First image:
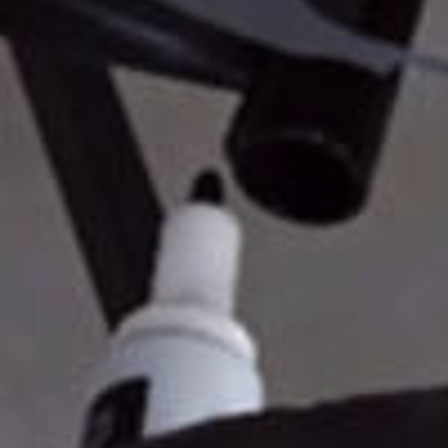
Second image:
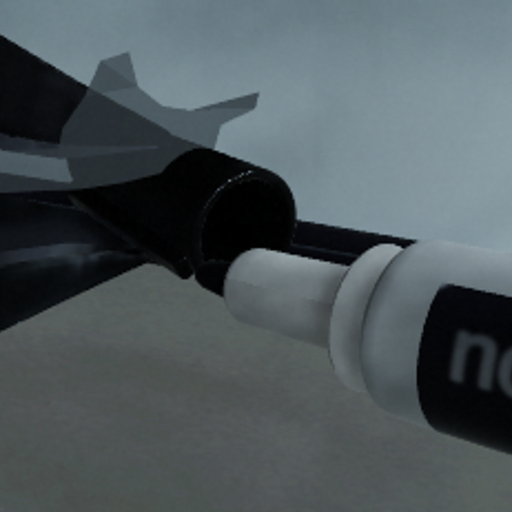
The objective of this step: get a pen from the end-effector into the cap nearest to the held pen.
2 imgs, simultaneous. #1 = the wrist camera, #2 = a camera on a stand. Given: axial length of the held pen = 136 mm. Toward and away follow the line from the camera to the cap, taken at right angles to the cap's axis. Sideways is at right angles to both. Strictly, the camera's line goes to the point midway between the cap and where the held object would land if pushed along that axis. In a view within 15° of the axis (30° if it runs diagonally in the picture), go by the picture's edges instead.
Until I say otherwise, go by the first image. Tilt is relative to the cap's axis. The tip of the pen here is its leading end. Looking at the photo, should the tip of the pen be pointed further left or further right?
It should be pointed further right.
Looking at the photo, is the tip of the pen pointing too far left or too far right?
It's pointing too far left.
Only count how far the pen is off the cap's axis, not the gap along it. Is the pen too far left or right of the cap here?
left
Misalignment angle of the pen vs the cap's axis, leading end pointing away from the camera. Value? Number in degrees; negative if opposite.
8
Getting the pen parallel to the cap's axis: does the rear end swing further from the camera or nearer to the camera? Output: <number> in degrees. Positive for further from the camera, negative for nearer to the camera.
8
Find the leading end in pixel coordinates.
(210, 172)
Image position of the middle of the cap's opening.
(298, 179)
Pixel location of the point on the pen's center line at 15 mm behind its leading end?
(193, 285)
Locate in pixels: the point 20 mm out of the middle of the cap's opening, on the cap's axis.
(240, 338)
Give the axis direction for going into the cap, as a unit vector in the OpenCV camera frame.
[0.31, -0.73, 0.61]
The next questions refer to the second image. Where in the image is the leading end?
(198, 272)
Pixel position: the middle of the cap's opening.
(247, 232)
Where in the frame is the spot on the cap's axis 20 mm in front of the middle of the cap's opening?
(373, 301)
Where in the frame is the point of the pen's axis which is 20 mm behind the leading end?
(350, 311)
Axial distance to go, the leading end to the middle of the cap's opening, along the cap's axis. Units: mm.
2.7 mm
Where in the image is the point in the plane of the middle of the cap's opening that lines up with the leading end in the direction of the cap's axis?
(184, 262)
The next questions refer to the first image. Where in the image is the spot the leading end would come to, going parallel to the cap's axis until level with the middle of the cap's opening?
(218, 152)
